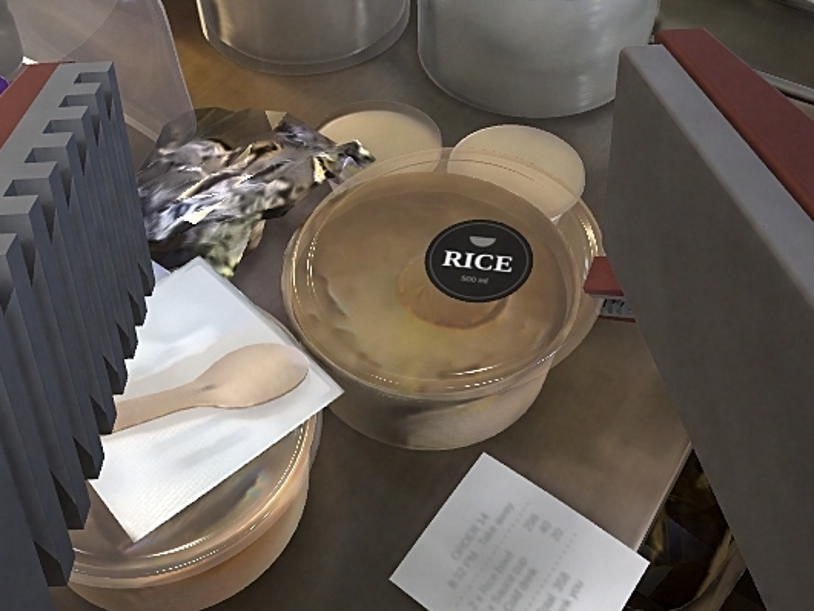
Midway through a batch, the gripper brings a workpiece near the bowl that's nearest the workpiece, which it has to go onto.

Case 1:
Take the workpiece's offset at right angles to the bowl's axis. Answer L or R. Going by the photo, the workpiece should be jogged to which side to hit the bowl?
L

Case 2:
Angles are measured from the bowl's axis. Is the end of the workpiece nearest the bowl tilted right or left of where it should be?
right

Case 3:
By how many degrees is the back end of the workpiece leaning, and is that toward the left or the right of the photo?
6°, toward the left.

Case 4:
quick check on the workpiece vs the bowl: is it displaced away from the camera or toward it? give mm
toward the camera, 3.2 mm

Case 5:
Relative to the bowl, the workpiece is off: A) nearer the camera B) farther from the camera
A

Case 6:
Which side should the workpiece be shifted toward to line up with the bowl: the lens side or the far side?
the far side

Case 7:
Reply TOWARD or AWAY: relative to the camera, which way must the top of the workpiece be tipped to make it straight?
AWAY
